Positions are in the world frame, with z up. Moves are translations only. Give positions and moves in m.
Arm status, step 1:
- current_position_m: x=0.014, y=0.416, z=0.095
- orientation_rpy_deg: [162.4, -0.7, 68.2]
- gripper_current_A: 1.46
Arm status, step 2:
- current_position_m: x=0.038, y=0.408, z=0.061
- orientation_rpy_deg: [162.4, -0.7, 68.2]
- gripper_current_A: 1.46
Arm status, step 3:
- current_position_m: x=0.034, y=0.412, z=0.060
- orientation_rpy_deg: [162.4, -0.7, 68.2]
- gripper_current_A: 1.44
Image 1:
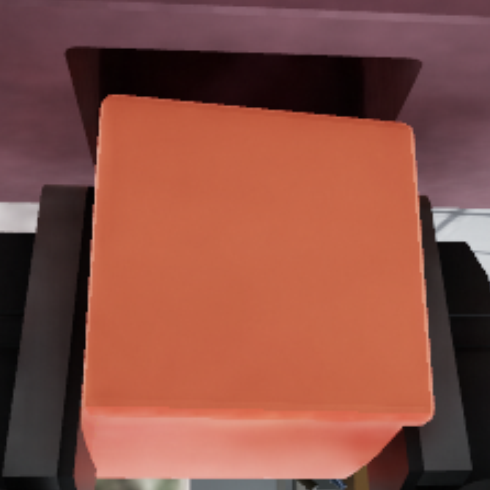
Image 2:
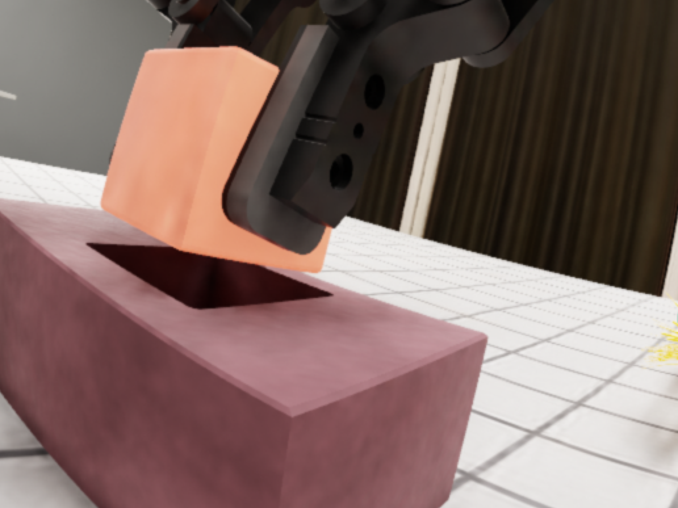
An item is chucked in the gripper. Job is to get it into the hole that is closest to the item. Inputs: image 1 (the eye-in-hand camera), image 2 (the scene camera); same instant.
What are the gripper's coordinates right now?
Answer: x=0.034, y=0.412, z=0.060
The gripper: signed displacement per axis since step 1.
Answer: x=0.020, y=-0.004, z=-0.035
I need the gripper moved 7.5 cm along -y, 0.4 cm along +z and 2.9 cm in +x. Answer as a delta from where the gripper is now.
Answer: x=0.029, y=-0.075, z=0.004
